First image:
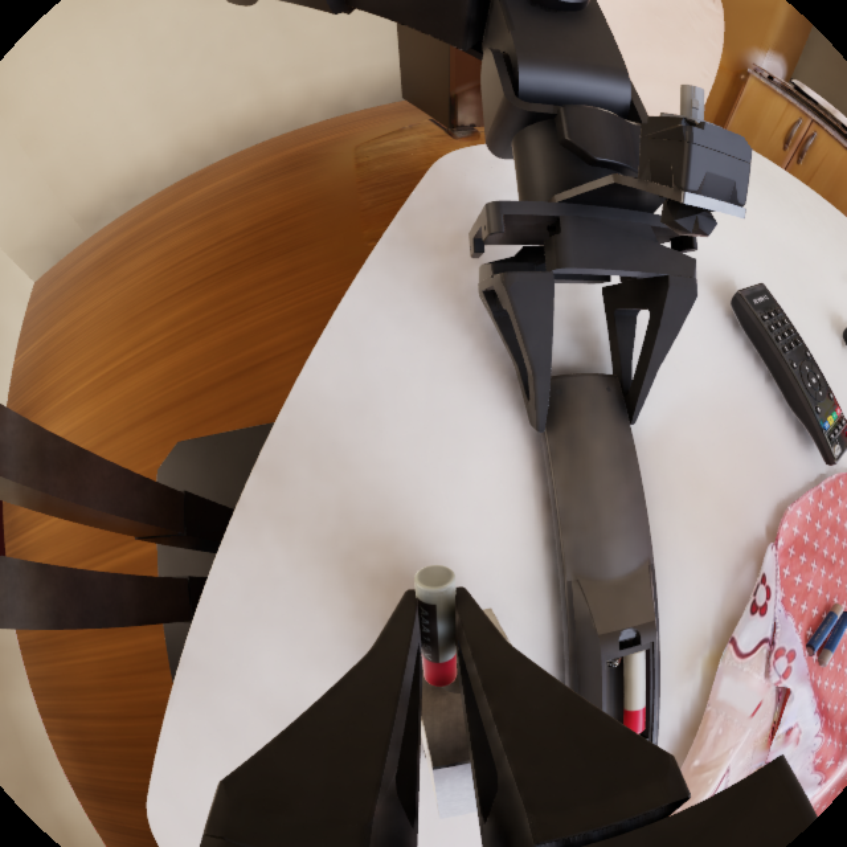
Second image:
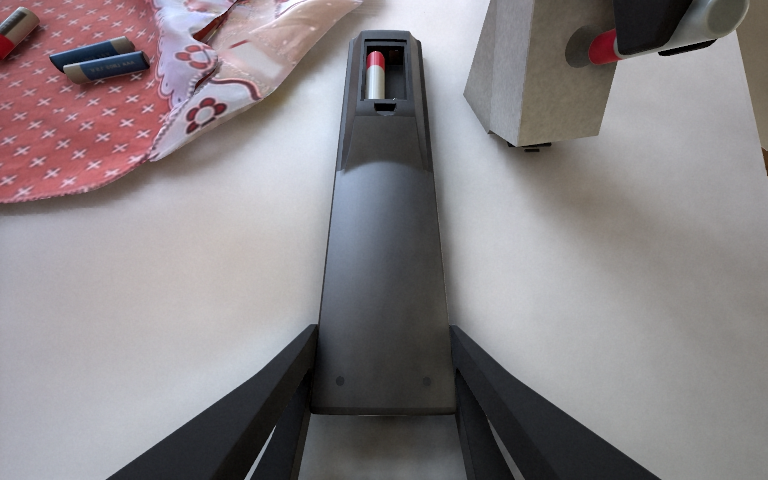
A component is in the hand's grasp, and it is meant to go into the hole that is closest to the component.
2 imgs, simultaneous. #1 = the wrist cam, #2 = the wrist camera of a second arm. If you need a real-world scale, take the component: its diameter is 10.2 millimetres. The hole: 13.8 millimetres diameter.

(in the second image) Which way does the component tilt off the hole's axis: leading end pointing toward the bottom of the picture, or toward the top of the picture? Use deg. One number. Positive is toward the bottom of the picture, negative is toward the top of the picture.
8

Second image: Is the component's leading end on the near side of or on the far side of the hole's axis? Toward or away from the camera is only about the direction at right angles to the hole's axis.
far side

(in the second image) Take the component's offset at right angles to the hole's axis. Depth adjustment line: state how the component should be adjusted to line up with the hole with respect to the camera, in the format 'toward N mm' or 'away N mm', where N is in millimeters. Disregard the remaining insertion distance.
toward 6.0 mm
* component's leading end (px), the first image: (440, 676)
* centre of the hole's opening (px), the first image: (460, 677)
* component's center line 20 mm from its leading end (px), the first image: (438, 638)
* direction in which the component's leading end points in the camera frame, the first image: [0.06, 0.95, 0.30]
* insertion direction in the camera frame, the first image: [0.08, 0.98, 0.16]
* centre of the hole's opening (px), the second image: (584, 46)
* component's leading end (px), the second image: (599, 49)
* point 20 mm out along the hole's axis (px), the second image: (622, 44)
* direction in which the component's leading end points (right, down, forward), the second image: [0.01, -0.41, 0.91]
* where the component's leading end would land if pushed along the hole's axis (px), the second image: (599, 49)
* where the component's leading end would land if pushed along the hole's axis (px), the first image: (440, 677)
